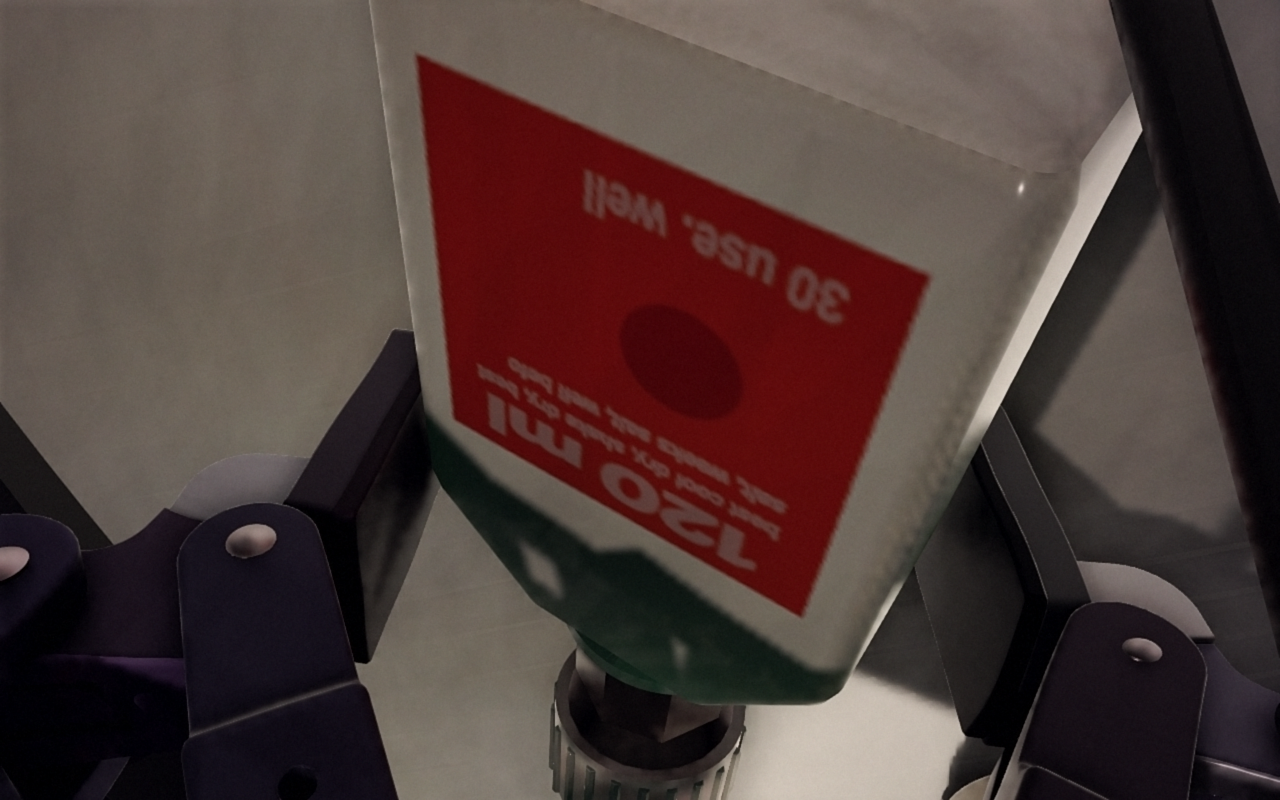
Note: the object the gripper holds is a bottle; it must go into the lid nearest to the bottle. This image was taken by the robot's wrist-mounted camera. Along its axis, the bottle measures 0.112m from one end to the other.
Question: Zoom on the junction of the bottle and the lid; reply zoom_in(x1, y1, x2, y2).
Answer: zoom_in(330, 60, 1070, 800)
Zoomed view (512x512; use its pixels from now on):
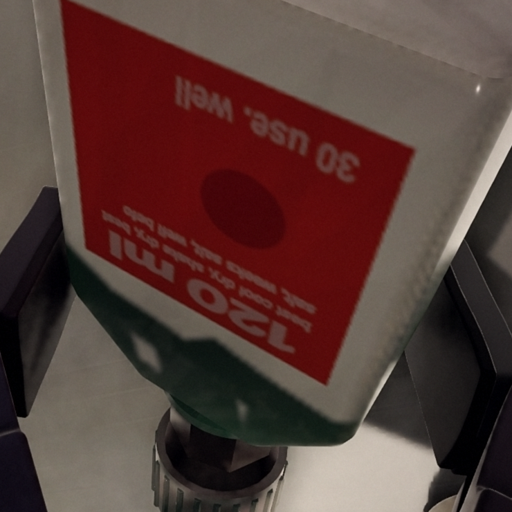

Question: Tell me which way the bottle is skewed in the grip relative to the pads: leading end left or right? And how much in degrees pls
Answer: 0°

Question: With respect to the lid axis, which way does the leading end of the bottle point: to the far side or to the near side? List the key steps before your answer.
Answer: Leading end at (225, 419)
50 mm back along its center line: (250, 280)
If it were straight, that would be at (250, 245)
The difference has a component of 31.1 px to the near side
At about 3.56 px/mm, that's 31.1 / 3.56 = 8.7 mm
Its back end leans asin(8.7 / 50) = 10° that way, so its leading end points to the far side
Answer: far side

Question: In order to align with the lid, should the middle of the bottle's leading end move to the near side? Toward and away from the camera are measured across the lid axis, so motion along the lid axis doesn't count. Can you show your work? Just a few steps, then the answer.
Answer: Leading end at (225, 419), lid at (222, 440)
Gap along the axis ≈ 5.7 mm
Pushed straight in, it lands at (223, 434)
Its miss has a component of 6.0 px to the far side
Scale that way ≈ 3.64 px/mm
Offset = 6.0 / 3.64 = 1.6 mm
Answer: yes

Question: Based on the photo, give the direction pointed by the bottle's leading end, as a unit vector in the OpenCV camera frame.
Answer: [-0.07, 0.68, 0.73]
